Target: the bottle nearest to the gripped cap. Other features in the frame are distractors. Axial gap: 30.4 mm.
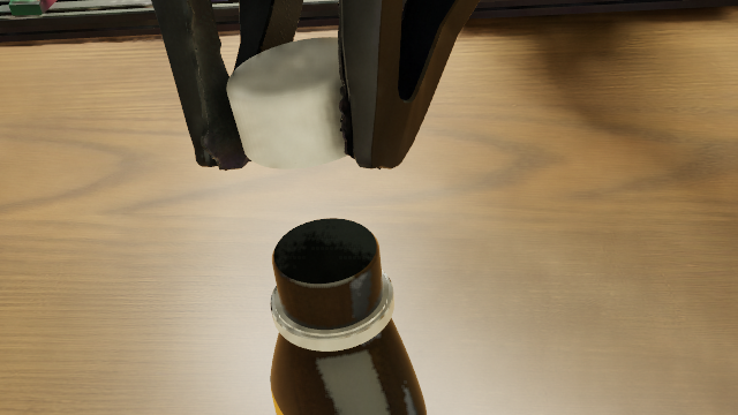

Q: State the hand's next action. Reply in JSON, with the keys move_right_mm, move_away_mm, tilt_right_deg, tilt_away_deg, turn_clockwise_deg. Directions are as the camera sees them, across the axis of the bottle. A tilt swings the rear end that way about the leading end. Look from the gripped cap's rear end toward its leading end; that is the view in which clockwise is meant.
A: {"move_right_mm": -1.3, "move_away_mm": -1.8, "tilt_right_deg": 6, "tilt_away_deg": -4, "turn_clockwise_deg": 0}
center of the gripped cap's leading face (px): x=314, y=131
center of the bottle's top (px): x=325, y=249
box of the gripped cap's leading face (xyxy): [244, 98, 384, 169]
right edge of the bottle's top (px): x=379, y=241
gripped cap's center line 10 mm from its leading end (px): x=302, y=89
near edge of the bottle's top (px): x=330, y=285
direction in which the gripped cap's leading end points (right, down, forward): [0.19, 0.83, 0.53]
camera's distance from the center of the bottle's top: 19.2 cm
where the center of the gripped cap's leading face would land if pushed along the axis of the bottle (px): x=329, y=243
